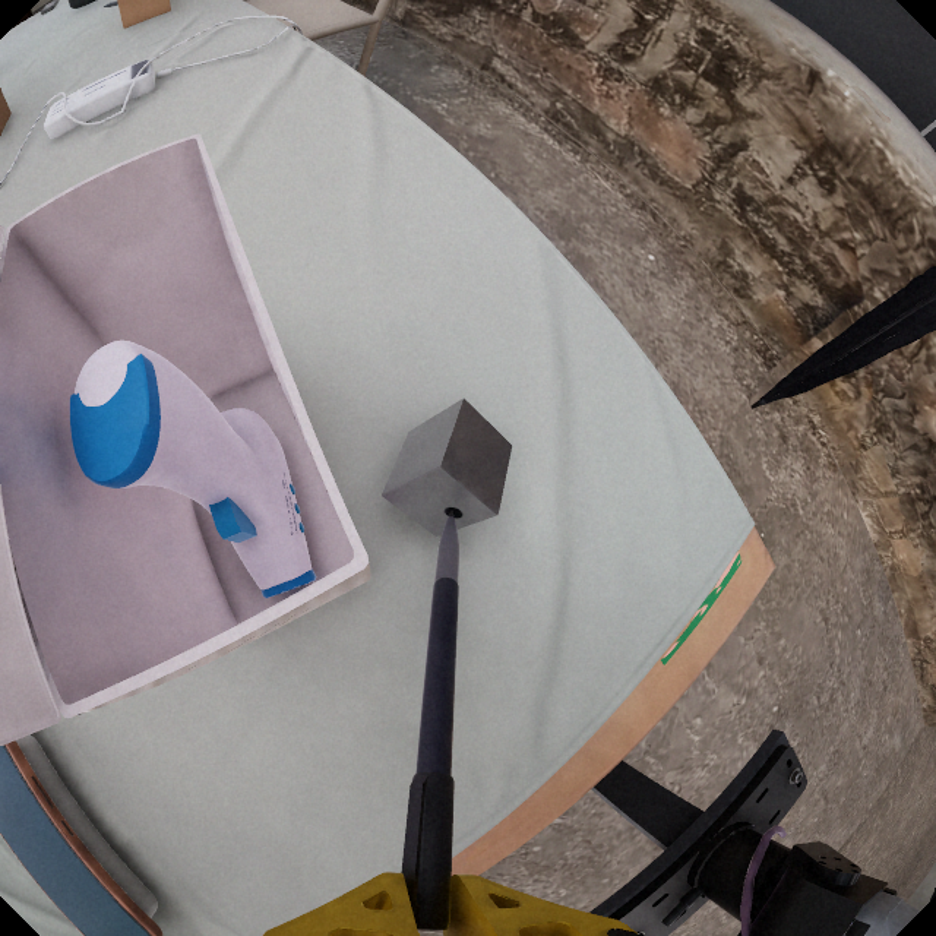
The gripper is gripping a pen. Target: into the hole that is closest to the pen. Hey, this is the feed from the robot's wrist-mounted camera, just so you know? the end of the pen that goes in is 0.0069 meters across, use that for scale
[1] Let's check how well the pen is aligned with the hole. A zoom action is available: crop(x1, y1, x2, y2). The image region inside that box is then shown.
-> crop(370, 470, 520, 620)
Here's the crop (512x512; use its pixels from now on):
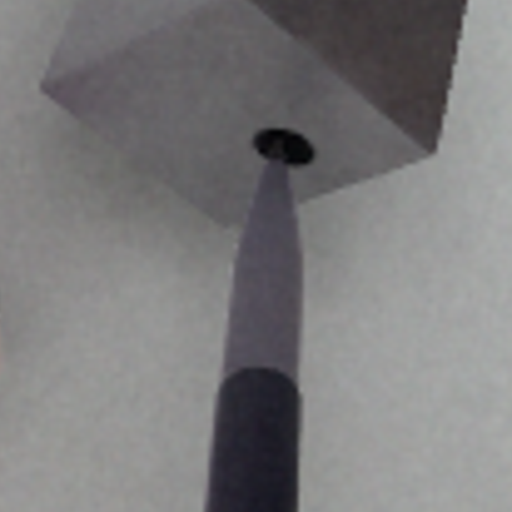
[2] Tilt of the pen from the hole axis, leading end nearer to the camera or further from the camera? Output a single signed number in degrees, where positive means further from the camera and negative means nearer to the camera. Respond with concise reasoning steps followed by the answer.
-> If it were straight, the pen would be seen about 56° from end-on
It's seen about 38° from end-on
Its back end leans 56 - 38 = 18° nearer to the camera, so its leading end points further from the camera
So: 18
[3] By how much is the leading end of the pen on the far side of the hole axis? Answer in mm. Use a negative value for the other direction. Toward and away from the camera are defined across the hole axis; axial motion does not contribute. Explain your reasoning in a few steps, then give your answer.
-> Leading end at [277, 143], hole at [283, 147]
Gap along the axis ≈ 3.0 mm
Pushed straight in, it lands at [282, 124]
Its miss has a component of 22.2 px nearer to the camera
Scale that way ≈ 4.57 px/mm
Offset = 22.2 / 4.57 = 4.9 mm
So: -4.9
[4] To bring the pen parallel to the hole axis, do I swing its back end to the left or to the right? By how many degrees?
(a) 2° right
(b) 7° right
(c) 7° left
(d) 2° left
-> c
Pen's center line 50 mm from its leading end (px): [253, 461]
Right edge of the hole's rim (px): [313, 156]
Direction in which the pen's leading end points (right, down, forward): [0.02, -0.53, 0.85]
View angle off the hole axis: 56°
